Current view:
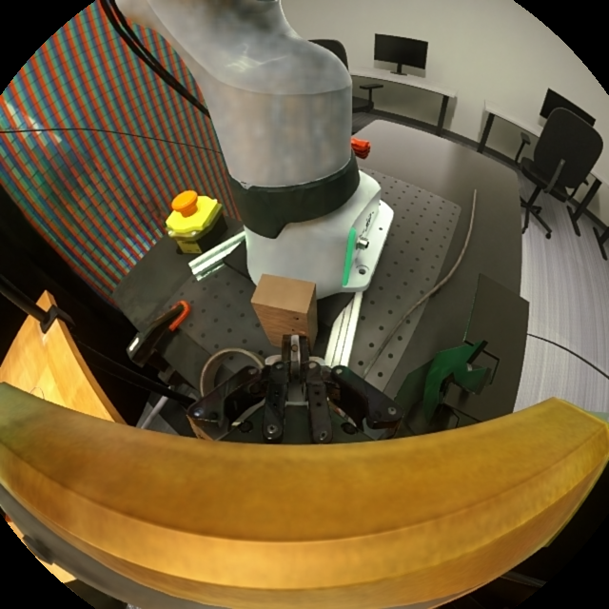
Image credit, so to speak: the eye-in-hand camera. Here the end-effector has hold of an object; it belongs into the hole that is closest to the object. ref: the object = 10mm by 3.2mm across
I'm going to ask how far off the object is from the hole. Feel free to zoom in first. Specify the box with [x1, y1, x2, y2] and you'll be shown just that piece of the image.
[250, 290, 350, 390]
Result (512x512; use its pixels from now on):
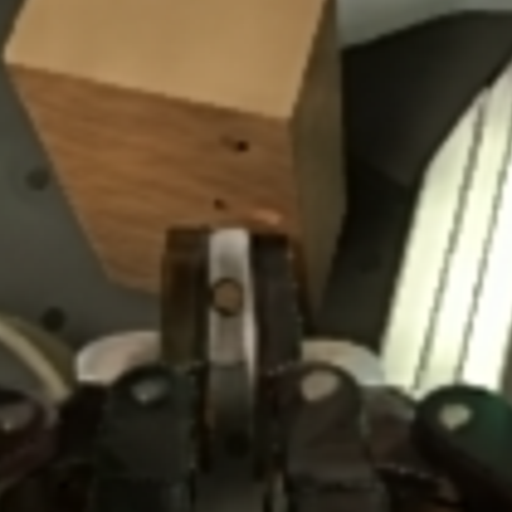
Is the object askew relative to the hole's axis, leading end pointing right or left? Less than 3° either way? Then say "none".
left
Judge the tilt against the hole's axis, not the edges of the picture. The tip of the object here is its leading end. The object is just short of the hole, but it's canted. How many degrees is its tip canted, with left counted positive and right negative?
+14°
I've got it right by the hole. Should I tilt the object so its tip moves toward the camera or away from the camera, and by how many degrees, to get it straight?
Tip away from the camera, 15°
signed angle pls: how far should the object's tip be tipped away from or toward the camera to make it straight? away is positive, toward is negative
+15°
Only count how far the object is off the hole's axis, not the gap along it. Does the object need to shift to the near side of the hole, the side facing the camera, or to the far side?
far
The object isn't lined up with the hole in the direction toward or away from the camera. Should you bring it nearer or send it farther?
Farther
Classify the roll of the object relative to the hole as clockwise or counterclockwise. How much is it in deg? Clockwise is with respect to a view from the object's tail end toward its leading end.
Hard to tell from this view: probably between 12° clockwise and 27° counterclockwise. A closer look or another angle would help.
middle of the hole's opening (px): (247, 212)
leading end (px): (230, 228)
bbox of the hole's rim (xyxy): [214, 199, 280, 224]
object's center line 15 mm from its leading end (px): (227, 316)
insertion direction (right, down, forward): [0.25, -0.85, 0.47]
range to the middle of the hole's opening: 23.3 cm
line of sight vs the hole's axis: 68°
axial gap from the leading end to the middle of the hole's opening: 7.2 mm
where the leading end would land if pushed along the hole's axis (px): (241, 190)
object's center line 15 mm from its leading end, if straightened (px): (206, 308)
